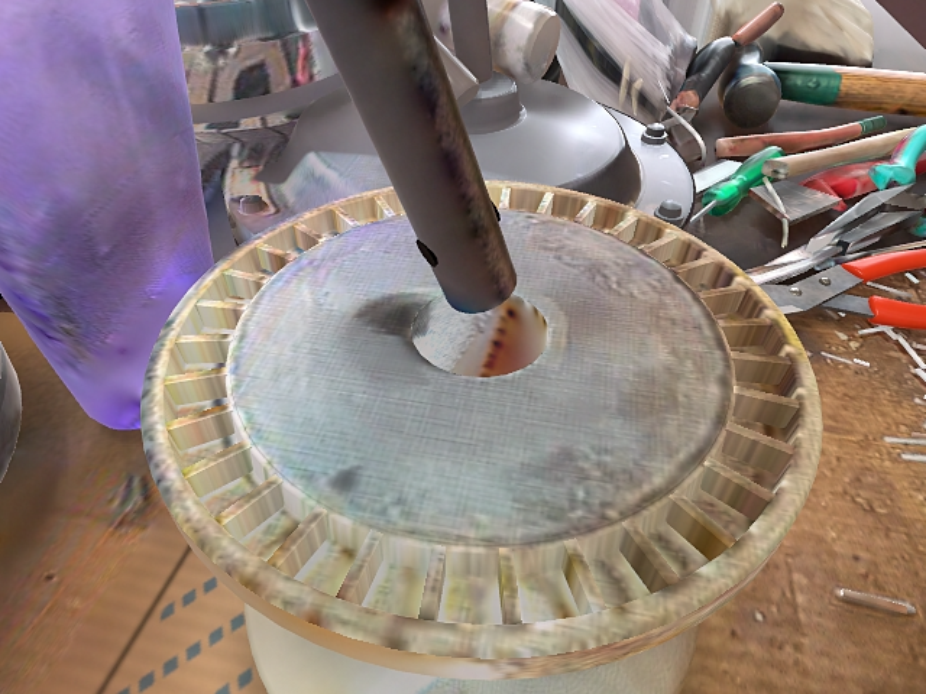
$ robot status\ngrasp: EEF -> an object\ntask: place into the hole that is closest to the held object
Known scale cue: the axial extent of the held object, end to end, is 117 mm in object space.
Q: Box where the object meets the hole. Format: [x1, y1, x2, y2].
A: [310, 30, 790, 510]
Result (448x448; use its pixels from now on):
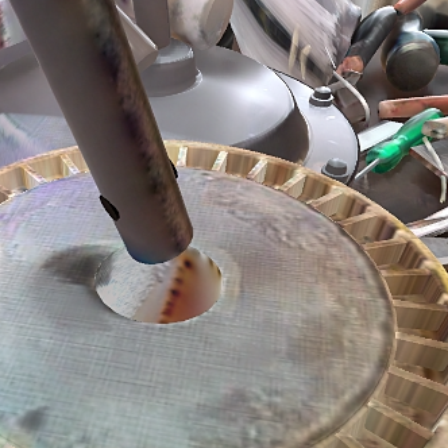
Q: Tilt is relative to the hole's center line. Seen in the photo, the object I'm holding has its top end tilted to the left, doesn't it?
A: Yes
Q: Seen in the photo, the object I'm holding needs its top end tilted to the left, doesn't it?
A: No
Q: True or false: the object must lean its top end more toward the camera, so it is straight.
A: False
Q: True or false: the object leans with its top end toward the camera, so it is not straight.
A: True
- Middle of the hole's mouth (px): (158, 278)
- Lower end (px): (160, 239)
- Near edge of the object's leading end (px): (160, 264)
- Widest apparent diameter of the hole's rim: 128 px
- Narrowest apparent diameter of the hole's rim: 83 px
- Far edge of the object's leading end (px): (160, 216)
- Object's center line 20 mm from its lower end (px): (128, 161)
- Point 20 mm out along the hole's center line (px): (161, 199)
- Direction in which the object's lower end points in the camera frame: [0.31, 0.63, 0.71]
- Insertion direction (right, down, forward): [-0.01, 0.74, 0.67]
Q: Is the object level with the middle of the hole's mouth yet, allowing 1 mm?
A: No
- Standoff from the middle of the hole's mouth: 10 mm
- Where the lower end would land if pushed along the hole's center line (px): (159, 279)
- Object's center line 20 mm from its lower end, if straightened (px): (163, 150)
